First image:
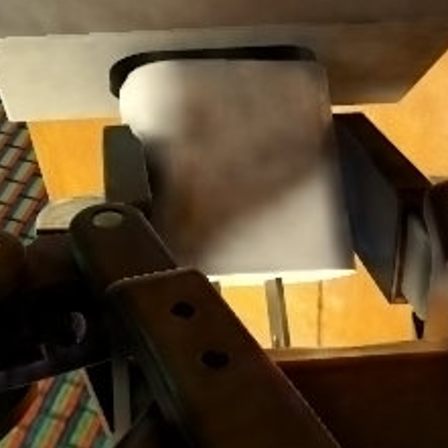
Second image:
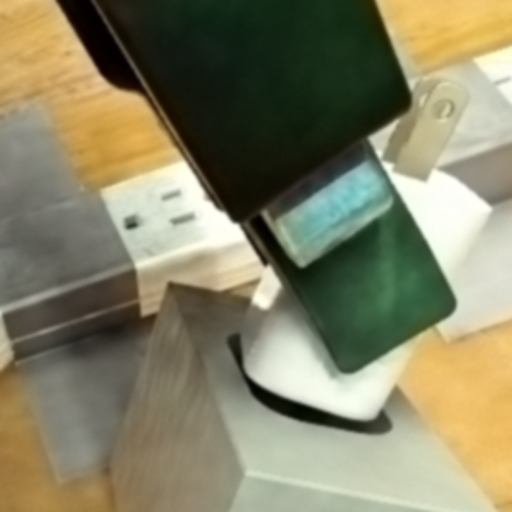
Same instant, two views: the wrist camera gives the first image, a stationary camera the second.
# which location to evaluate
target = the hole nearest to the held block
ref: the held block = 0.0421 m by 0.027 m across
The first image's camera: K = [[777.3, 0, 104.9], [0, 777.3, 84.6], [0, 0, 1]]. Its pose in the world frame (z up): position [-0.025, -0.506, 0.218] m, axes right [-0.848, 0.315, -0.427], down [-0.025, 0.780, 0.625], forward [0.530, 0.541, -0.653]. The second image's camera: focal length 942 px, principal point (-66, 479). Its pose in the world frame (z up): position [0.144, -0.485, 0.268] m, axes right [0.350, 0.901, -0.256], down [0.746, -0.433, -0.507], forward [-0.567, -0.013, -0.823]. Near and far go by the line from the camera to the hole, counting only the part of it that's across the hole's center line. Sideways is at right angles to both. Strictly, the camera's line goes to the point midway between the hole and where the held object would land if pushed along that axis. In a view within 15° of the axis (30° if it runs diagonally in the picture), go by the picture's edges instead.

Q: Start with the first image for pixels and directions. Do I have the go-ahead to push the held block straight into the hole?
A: Not yet. Tilt the held block's back end 4 degrees towards the camera, pivoting on its leading end. Twist it 10 degrees counterclockwise, as seen from its back end. Shift the held block 2.1 mm left. Then guide it straight in.

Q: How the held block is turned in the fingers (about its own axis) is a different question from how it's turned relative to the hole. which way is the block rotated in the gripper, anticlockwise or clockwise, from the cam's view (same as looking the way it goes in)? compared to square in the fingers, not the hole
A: clockwise

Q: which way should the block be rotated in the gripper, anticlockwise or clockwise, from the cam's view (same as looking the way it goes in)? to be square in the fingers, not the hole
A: anticlockwise
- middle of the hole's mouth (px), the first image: (209, 76)
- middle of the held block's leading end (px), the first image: (220, 81)
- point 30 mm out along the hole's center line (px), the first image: (225, 213)
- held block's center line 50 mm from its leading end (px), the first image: (247, 325)
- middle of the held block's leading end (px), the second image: (303, 368)
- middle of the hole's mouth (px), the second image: (304, 379)
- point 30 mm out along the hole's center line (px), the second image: (363, 239)
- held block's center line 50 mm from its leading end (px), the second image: (425, 124)
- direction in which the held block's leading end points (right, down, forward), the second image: [-0.24, 0.83, 0.51]
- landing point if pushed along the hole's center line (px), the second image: (301, 375)
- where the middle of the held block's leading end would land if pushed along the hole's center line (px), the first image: (219, 75)
